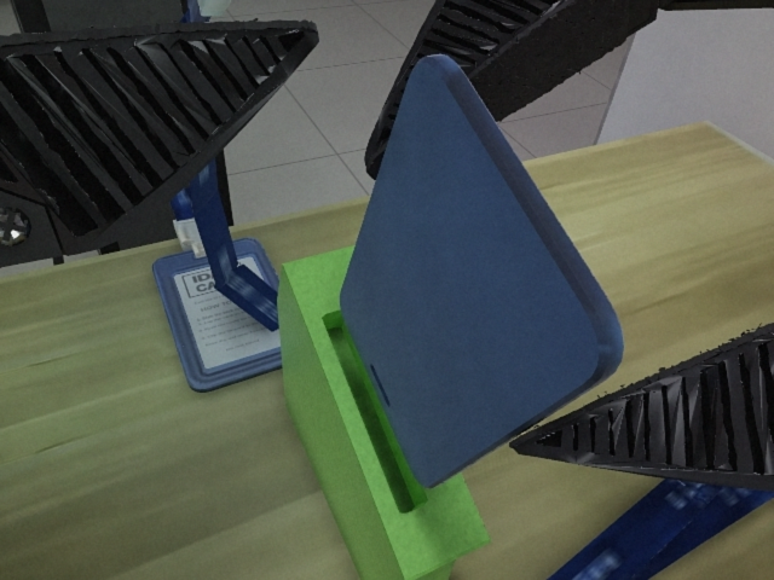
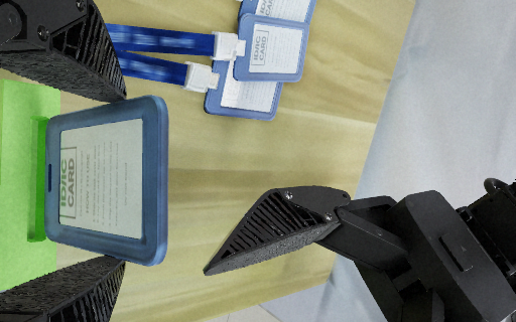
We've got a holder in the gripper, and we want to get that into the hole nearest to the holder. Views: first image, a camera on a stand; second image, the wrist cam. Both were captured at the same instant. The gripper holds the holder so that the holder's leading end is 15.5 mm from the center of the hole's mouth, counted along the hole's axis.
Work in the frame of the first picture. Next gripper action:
It's lined up and straight, so guide it straight in.
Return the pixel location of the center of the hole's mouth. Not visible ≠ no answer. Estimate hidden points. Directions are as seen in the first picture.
(372, 404)
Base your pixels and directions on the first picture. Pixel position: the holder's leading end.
(382, 390)
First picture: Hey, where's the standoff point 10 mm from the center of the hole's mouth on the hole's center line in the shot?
(378, 395)
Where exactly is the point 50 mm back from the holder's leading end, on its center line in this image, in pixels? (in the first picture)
(423, 327)
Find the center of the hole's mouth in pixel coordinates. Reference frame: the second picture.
(38, 178)
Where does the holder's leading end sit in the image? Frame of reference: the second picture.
(48, 178)
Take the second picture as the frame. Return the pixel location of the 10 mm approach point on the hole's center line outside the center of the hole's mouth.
(45, 178)
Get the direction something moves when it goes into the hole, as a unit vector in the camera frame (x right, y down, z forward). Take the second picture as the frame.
[-0.75, 0.04, 0.66]
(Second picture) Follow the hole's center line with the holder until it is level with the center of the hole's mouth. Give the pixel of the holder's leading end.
(37, 178)
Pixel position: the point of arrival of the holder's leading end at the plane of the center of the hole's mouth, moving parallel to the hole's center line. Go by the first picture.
(372, 403)
